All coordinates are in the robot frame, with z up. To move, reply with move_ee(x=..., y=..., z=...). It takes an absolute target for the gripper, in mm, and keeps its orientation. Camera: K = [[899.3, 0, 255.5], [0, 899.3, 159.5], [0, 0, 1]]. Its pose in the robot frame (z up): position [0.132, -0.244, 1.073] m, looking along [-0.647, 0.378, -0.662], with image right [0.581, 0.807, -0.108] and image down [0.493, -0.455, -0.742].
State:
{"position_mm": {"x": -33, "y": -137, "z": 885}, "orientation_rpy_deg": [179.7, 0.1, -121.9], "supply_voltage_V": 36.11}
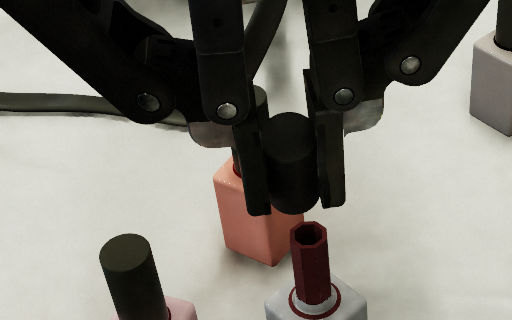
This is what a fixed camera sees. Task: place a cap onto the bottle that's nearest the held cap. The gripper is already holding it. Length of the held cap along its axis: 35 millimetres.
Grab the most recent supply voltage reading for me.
36.11 V
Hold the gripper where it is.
move_ee(x=-33, y=-137, z=885)
